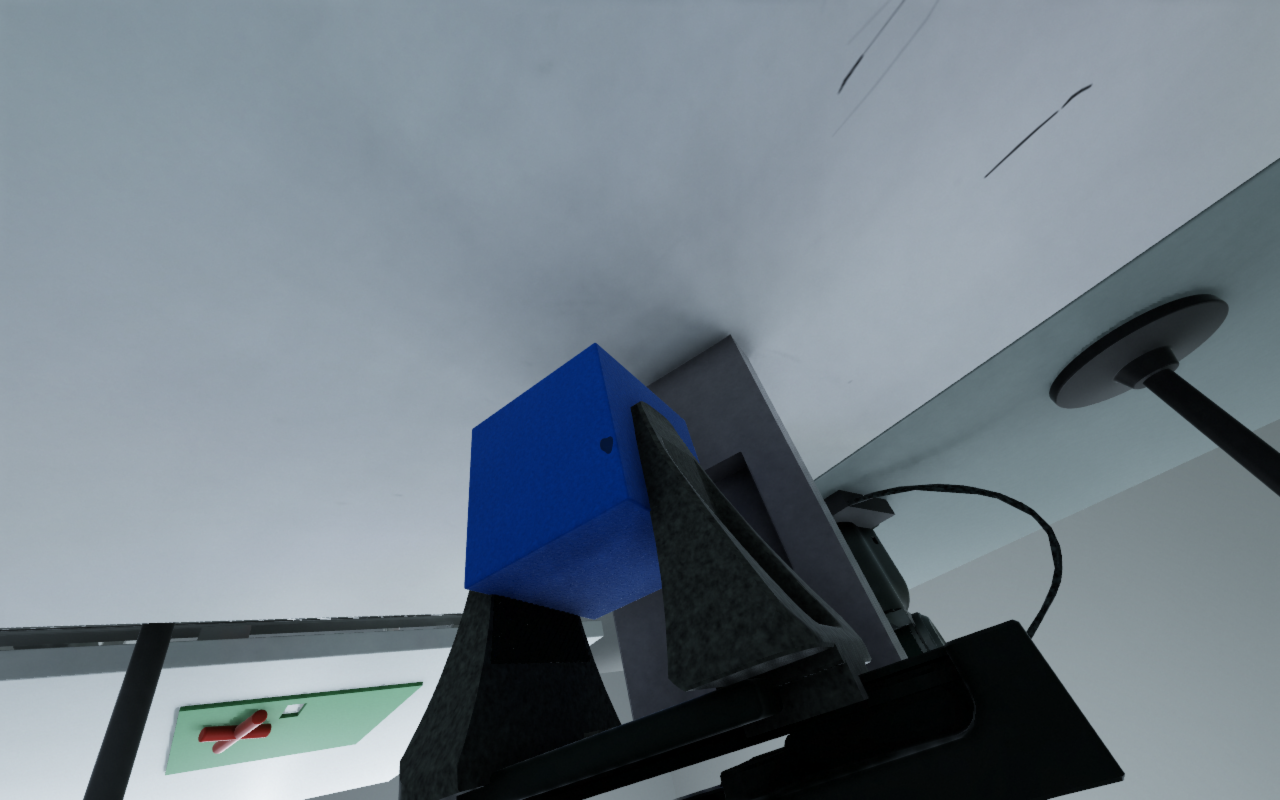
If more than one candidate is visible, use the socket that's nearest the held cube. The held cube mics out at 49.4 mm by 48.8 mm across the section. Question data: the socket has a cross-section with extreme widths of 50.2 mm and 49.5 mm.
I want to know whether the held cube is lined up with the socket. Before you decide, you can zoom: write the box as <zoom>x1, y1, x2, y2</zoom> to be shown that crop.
<zoom>370, 350, 820, 800</zoom>
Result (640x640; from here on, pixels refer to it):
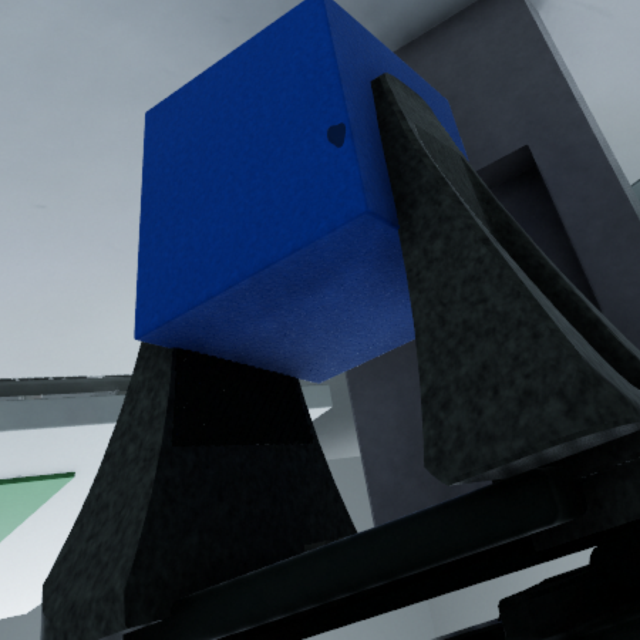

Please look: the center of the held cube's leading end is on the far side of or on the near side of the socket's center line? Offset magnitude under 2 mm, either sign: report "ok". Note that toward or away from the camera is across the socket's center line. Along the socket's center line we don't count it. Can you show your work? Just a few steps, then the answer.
Leading end at (388, 235), socket at (481, 260)
Gap along the axis ≈ 43.6 mm
Pushed straight in, it lands at (472, 275)
Its miss has a component of 2.1 px to the far side
Scale that way ≈ 3.3 px/mm
Offset = 2.1 / 3.3 = 0.6 mm
So: ok

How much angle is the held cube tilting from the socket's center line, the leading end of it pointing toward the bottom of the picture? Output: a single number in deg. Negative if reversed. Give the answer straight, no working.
1

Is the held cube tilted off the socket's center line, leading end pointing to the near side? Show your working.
Leading end at (388, 235)
30 mm back along its center line: (303, 189)
If it were straight, that would be at (307, 195)
The difference has a component of 6.6 px to the far side
At about 3.7 px/mm, that's 6.6 / 3.7 = 1.8 mm
Its rear end leans asin(1.8 / 30) = 3° that way, so its leading end points to the near side
So: Yes

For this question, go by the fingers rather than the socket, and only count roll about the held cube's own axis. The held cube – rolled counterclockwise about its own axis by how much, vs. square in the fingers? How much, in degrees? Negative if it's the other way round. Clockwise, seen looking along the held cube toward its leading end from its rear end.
0

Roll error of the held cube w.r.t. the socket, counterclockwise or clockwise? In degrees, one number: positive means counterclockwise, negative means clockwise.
0

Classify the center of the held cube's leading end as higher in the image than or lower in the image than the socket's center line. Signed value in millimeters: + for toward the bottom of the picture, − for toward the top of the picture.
4.9

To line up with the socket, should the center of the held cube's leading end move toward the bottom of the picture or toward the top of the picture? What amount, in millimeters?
4.9 mm up
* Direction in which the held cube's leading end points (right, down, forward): [0.56, 0.47, 0.68]
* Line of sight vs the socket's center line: 28°
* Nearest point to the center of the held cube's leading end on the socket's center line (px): (400, 216)
